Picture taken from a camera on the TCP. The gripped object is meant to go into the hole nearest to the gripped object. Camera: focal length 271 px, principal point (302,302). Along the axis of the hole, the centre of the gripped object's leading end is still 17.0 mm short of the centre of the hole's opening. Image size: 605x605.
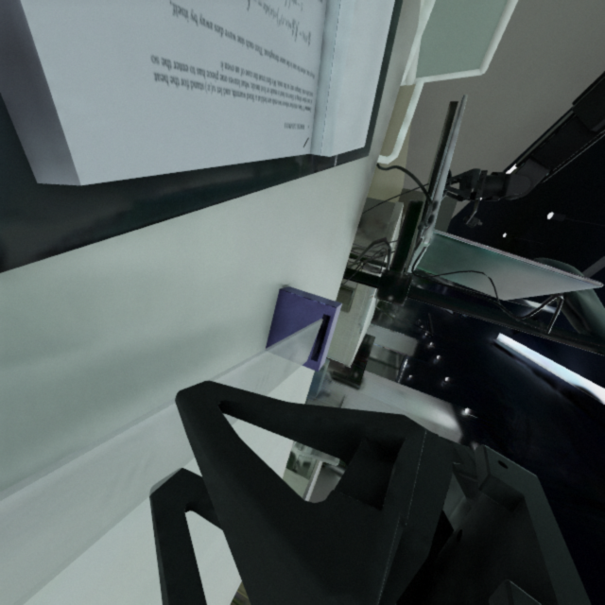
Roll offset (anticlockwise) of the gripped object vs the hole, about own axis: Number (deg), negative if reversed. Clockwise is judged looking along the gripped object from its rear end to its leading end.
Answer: -6
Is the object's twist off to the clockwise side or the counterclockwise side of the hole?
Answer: clockwise
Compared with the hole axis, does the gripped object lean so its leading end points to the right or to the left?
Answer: right
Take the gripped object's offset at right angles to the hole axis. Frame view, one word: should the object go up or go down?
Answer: down
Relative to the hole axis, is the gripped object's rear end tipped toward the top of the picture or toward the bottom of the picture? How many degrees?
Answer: 1 degree up
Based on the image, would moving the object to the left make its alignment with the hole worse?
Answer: Yes
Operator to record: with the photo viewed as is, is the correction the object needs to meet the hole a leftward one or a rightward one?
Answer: Rightward
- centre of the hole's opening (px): (320,338)
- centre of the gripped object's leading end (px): (313,340)
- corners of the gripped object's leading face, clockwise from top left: (321,318), (323,319), (306,361), (304,360)
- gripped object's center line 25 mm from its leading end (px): (303,347)
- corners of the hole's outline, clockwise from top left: (323,313), (330,316), (317,362), (310,359)
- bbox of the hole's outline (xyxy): [310, 313, 330, 362]
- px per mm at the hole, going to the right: 1.0
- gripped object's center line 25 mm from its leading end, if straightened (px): (305,348)
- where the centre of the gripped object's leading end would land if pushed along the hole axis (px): (318,335)
